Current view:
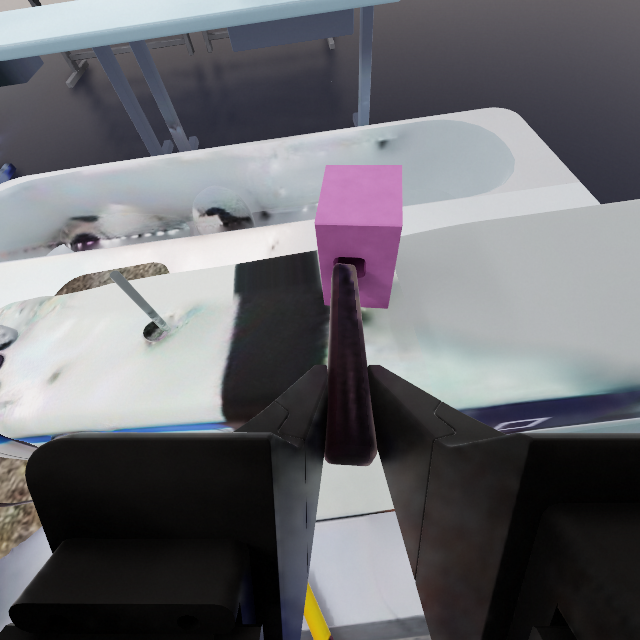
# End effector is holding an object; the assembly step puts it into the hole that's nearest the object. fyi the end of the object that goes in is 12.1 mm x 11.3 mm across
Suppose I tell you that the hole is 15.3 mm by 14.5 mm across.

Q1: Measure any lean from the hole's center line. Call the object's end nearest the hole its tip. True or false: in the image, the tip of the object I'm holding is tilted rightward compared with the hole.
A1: False

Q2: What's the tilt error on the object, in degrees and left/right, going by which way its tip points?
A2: 6° left

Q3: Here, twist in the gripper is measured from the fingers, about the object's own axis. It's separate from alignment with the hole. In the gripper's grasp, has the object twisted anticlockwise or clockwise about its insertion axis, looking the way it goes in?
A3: Clockwise

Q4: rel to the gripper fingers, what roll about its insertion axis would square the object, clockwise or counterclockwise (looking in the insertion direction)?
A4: counterclockwise

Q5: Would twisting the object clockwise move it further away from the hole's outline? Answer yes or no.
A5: Yes

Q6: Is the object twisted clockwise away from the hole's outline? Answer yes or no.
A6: Yes

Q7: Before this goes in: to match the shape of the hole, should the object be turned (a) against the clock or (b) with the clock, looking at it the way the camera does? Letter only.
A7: a

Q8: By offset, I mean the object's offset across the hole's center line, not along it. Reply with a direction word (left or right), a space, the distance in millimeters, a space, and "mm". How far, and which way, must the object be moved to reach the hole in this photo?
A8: right 2.7 mm

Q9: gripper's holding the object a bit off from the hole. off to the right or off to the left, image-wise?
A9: to the left

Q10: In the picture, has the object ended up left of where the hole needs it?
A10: Yes

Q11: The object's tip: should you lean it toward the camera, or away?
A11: toward

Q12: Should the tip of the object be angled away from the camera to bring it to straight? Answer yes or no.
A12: no

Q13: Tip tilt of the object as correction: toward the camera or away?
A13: As correction, the tip should be tilted 11° toward the camera.
